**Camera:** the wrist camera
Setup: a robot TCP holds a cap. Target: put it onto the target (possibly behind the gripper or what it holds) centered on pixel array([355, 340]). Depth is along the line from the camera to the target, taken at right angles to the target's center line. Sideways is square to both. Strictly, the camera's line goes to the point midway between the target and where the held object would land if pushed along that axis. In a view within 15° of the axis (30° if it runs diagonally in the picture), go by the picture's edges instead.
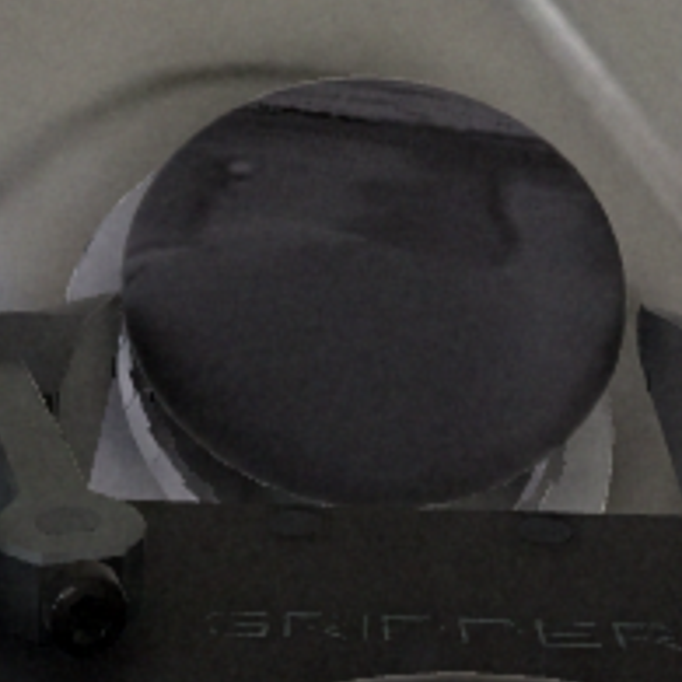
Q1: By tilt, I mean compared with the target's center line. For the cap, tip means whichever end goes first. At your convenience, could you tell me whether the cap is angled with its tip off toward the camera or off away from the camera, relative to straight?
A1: Toward

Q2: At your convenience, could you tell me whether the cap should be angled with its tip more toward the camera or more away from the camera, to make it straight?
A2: Away

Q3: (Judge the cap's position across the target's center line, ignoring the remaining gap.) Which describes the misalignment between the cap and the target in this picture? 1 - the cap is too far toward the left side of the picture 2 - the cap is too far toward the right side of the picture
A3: 1

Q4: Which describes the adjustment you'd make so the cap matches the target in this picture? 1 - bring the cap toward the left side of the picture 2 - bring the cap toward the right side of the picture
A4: 2

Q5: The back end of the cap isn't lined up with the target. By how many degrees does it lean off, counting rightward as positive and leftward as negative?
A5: -16°

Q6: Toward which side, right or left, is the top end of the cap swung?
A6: left

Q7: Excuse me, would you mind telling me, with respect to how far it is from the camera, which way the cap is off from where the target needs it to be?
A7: Too far from the camera

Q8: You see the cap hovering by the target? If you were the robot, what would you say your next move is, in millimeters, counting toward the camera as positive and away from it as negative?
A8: +3 mm

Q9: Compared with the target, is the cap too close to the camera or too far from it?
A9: Too far
